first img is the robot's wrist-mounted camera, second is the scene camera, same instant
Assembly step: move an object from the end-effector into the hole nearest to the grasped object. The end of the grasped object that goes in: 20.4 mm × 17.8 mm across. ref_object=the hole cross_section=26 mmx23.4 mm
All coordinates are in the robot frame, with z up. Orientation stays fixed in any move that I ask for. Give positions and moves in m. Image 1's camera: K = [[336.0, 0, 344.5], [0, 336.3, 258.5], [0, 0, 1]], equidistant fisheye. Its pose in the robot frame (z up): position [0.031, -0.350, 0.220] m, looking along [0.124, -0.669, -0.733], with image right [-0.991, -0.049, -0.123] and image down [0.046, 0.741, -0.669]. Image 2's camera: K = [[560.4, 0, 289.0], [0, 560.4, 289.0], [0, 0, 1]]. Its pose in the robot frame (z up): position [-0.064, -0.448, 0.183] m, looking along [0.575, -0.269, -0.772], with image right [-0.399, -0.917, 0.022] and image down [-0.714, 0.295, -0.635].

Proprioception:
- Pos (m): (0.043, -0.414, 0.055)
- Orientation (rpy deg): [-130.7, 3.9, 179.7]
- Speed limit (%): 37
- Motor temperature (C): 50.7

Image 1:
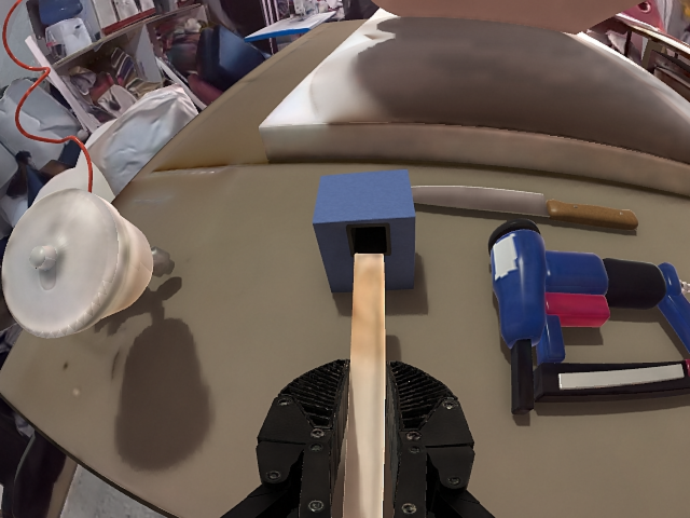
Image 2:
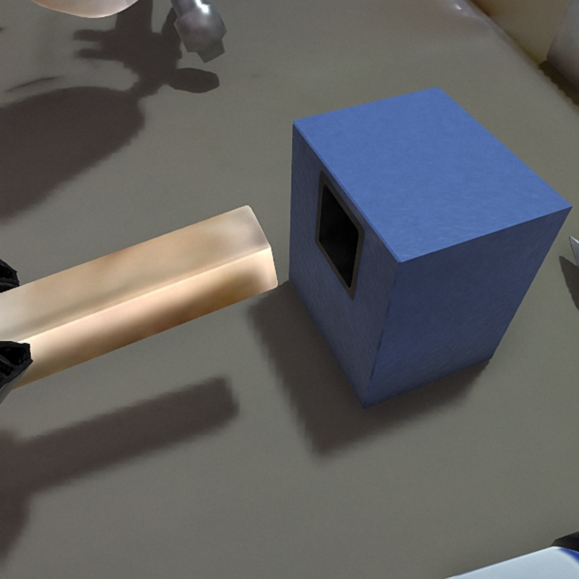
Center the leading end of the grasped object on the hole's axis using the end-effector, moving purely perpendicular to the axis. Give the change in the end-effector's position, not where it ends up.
(0.001, 0.000, -0.006)
